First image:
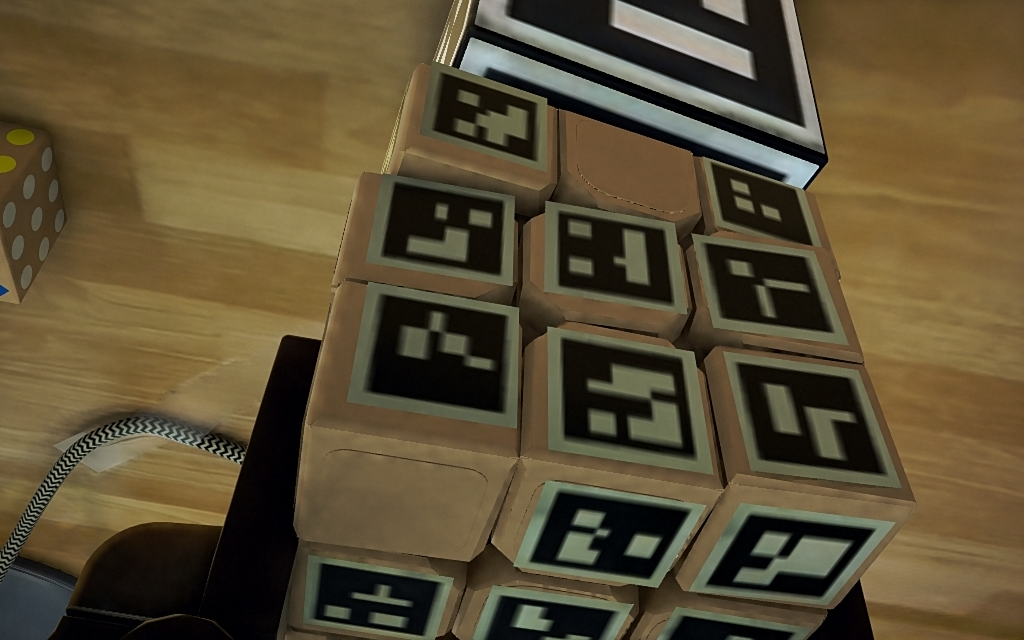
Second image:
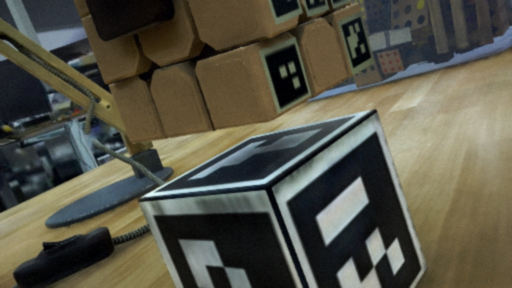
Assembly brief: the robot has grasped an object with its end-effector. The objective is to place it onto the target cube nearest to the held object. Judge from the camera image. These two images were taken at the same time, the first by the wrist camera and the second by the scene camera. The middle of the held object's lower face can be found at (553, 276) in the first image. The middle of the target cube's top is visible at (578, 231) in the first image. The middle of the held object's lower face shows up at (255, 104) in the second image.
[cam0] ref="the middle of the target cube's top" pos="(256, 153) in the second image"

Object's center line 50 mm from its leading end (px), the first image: (540, 574)
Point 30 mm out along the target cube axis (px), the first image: (569, 376)
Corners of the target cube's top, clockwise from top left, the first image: (465, 24), (833, 160), (658, 378), (368, 290)
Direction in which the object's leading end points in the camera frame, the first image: [0.06, -0.70, 0.71]
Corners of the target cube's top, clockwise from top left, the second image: (135, 199), (250, 135), (378, 107), (266, 185)
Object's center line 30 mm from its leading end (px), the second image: (224, 6)
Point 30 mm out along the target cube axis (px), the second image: (221, 60)
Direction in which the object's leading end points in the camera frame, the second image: [0.30, 0.93, 0.22]
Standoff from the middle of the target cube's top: 0.0142 m
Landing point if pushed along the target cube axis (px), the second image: (270, 147)
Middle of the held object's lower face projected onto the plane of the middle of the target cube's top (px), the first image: (558, 212)
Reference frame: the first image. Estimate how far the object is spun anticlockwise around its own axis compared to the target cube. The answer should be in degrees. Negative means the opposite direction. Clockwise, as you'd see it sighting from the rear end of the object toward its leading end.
1
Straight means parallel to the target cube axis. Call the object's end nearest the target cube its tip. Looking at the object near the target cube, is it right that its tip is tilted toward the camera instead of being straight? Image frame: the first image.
No
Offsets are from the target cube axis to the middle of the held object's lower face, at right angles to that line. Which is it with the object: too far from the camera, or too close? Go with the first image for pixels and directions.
Too close to the camera, 3.8 mm.
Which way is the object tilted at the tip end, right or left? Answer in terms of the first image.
Left
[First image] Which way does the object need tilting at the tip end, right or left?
Right
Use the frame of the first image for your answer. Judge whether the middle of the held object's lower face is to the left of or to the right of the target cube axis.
Left
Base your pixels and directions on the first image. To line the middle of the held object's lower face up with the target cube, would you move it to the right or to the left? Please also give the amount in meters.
Right, 0.0034 m
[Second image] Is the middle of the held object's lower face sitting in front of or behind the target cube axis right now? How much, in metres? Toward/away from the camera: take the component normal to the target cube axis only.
Behind, 0.0014 m
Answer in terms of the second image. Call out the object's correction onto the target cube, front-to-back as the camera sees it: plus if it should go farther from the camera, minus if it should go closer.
-1.4 mm
